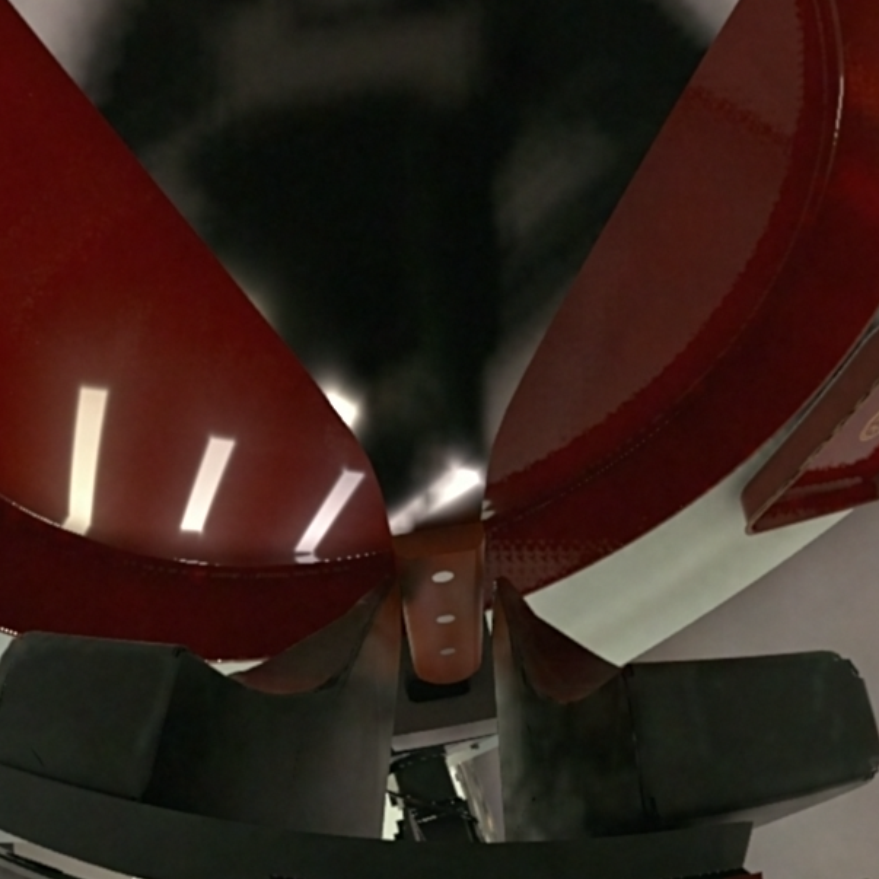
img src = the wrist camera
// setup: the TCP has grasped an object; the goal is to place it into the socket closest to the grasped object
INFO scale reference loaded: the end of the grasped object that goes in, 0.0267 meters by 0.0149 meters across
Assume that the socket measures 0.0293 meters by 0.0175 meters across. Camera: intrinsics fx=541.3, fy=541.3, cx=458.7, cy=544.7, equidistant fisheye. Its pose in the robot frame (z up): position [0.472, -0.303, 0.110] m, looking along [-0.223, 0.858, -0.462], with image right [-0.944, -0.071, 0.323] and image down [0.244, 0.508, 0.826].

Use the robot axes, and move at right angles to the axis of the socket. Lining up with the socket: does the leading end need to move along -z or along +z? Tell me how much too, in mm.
+z, 2.1 mm
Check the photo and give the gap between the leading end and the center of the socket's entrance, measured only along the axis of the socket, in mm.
8.8 mm
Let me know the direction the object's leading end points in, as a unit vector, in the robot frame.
[-0.08, 1.00, 0.00]
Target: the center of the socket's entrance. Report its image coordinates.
[437, 680]
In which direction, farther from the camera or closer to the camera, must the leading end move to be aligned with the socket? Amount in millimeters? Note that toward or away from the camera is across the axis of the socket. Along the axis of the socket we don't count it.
closer, 3.4 mm
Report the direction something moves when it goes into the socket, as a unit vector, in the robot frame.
[-0.07, 1.00, 0.00]
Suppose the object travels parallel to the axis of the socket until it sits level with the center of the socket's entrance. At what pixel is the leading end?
[447, 671]
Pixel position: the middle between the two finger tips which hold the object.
[441, 571]
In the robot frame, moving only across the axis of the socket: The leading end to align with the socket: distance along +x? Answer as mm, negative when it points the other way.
5.4
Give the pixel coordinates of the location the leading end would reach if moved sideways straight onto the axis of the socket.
[436, 674]
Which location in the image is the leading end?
[447, 666]
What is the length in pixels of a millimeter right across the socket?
2.3
